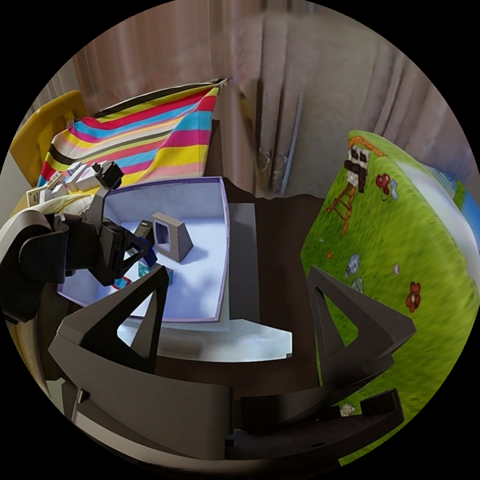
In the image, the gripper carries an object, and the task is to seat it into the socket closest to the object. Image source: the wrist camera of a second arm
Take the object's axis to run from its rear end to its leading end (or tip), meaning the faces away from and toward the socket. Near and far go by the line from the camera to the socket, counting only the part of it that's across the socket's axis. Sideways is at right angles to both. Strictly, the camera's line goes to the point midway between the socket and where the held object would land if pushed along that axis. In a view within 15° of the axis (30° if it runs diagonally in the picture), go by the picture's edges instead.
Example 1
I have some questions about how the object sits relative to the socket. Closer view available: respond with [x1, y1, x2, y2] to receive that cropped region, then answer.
[110, 180, 210, 280]
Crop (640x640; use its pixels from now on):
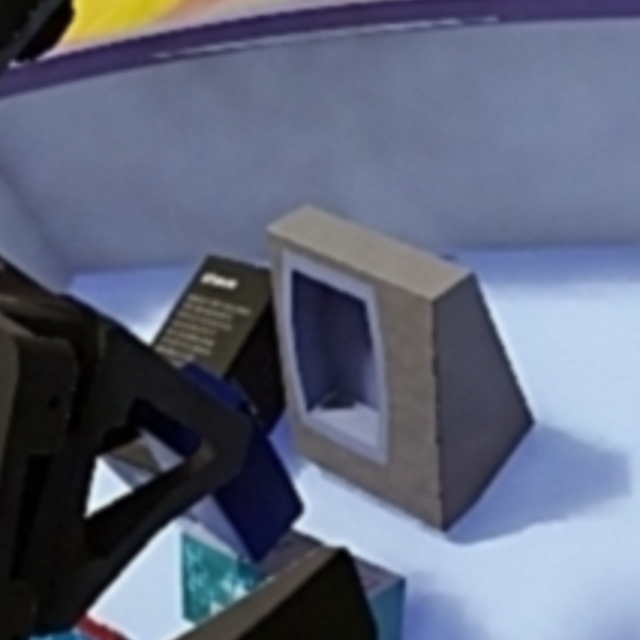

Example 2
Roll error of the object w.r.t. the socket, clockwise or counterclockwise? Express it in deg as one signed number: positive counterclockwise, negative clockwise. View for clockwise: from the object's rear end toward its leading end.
2

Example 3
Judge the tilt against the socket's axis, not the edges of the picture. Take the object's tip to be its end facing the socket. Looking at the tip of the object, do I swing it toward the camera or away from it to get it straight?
Away

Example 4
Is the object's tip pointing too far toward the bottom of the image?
No

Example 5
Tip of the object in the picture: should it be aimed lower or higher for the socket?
lower
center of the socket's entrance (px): [333, 360]
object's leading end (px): [250, 436]
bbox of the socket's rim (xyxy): [286, 265, 382, 451]
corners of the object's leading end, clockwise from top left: [185, 355], [252, 398], [313, 511], [248, 468]
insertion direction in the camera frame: [0.36, -0.49, 0.80]
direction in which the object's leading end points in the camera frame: [0.46, -0.66, 0.60]
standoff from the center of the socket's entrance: 39.8 mm
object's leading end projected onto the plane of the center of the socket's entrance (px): [342, 367]
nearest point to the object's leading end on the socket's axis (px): [241, 429]
